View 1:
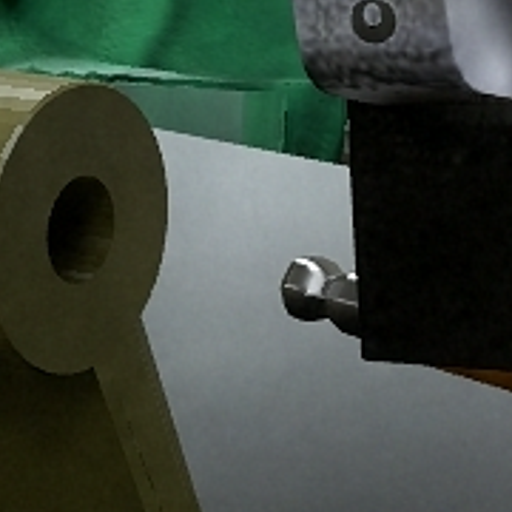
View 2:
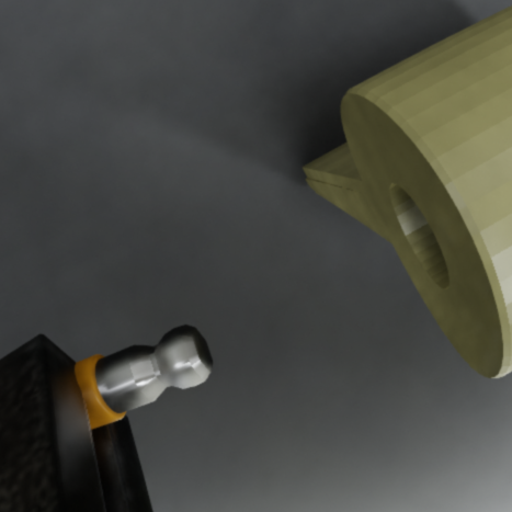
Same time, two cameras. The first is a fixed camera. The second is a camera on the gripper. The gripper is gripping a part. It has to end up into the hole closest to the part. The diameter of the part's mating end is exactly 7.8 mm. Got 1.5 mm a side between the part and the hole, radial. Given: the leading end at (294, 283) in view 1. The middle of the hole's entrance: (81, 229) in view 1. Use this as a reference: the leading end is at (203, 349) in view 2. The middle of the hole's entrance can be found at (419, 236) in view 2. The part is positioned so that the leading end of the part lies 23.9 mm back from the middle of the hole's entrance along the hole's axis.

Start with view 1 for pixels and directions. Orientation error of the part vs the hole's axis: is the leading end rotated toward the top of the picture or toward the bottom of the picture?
up
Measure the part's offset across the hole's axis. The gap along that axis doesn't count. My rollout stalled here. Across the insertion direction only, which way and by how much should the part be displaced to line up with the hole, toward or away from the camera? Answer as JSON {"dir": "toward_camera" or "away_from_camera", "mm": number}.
{"dir": "toward_camera", "mm": 3}
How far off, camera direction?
3 mm too far from the camera.
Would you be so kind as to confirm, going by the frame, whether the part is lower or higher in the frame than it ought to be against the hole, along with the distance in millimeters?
Lower, 2 mm
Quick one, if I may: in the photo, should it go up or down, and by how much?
Up, 2 mm
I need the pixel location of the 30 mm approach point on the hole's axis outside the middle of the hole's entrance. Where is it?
(335, 269)
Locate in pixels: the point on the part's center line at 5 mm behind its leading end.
(337, 296)
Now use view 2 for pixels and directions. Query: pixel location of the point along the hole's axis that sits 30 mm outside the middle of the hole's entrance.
(144, 381)
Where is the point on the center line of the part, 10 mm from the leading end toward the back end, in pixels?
(121, 382)
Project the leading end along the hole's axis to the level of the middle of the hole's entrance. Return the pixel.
(411, 238)
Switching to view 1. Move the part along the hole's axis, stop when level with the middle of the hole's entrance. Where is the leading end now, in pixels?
(94, 251)
